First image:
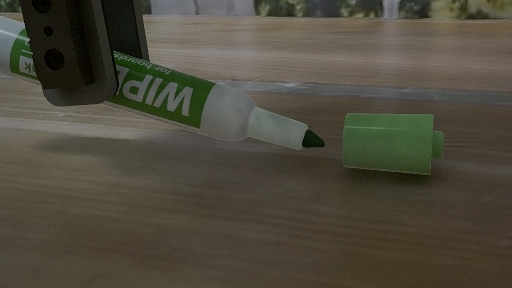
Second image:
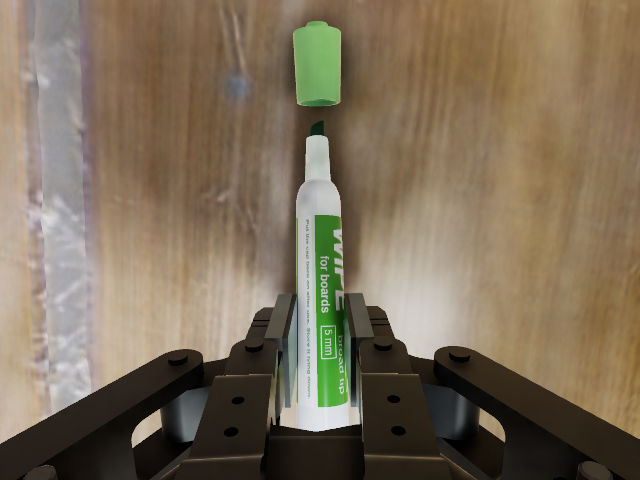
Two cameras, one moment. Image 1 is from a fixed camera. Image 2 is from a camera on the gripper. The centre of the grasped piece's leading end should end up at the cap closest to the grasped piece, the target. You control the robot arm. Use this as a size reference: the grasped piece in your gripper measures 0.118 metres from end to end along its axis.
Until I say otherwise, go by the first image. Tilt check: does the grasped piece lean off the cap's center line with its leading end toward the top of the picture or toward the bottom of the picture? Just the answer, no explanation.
Down
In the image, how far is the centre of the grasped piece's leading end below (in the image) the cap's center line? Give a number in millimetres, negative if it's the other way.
+1.7
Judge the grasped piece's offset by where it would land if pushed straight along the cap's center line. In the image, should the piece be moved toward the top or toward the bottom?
Top
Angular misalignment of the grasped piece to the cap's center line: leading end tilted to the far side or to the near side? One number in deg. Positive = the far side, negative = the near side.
+4
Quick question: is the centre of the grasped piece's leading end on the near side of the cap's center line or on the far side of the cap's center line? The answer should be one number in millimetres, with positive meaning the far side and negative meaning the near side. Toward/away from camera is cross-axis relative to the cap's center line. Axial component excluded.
+0.5
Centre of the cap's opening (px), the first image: (346, 140)
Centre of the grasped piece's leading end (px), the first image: (325, 144)
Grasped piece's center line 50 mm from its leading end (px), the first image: (168, 96)
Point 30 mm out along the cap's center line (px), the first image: (246, 134)
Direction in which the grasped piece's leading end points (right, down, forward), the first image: [0.94, 0.29, -0.17]
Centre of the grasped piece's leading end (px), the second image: (319, 120)
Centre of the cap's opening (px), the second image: (318, 103)
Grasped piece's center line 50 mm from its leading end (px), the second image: (321, 256)
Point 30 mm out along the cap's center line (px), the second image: (320, 186)
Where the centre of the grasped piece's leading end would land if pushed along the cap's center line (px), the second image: (318, 103)
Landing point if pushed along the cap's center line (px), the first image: (345, 145)
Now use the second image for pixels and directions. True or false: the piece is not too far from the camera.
False
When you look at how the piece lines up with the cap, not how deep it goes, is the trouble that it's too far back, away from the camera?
Yes
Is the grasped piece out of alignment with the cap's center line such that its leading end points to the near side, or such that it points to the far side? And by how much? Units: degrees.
Far side, 14 degrees
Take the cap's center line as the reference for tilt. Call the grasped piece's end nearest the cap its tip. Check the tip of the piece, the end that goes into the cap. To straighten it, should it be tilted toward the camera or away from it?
Toward the camera
